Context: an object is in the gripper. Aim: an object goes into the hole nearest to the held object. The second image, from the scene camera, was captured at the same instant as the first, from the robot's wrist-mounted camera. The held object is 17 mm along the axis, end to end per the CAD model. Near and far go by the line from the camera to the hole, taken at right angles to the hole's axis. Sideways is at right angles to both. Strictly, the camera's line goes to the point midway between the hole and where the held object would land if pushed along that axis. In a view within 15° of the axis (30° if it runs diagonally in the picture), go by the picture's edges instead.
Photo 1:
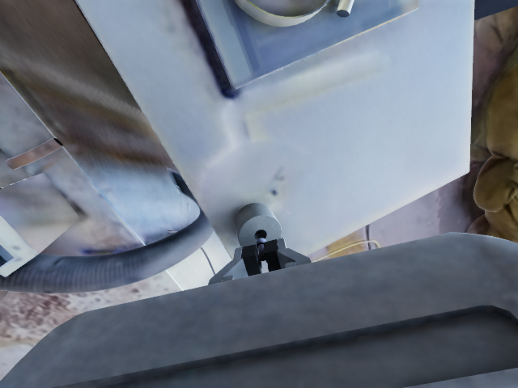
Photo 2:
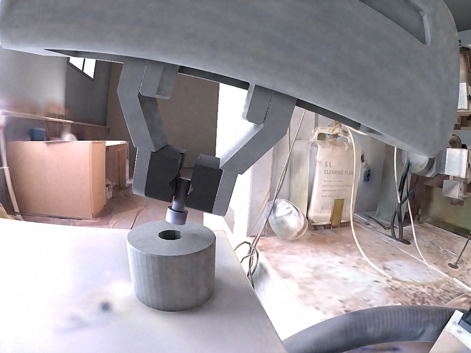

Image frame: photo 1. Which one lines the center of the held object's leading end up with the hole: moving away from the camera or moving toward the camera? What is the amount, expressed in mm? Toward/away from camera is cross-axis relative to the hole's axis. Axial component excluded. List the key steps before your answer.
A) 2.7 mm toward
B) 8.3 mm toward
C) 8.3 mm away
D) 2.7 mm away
Photo 1: leading end at (261, 242), hole at (260, 235)
Photo 2: leading end at (175, 221), hole at (170, 234)
Let g be the gap along the axis, d the offset away from photo 1's camera, and s the offset to the right in photo 1
s ≈ -1.7 mm
In photo 1 it looks 4.8 mm out along the axis: 0.56 g + 0.83 d + 0.01 s = 4.8
In photo 2 it looks 5.2 mm out along the axis: 0.92 g + 0.39 d + 0.03 s = 5.2
Solving: g = 4.5 mm, d = 2.7 mm
Answer: A
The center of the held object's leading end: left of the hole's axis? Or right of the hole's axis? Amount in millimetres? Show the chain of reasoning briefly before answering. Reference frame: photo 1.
Leading end at (261, 242), hole at (260, 235)
Gap along the axis ≈ 4.6 mm
Pushed straight in, it lands at (259, 239)
Its miss has a component of 2.2 px left
Scale that way ≈ 1.32 px/mm
Offset = 2.2 / 1.32 = 1.7 mm
Answer: Left, 1.7 mm
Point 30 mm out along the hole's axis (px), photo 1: (272, 259)
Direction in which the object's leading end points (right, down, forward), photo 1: [-0.04, -0.45, 0.89]
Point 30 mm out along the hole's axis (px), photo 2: (170, 154)
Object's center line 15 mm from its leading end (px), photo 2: (184, 183)
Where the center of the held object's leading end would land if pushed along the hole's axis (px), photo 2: (175, 232)
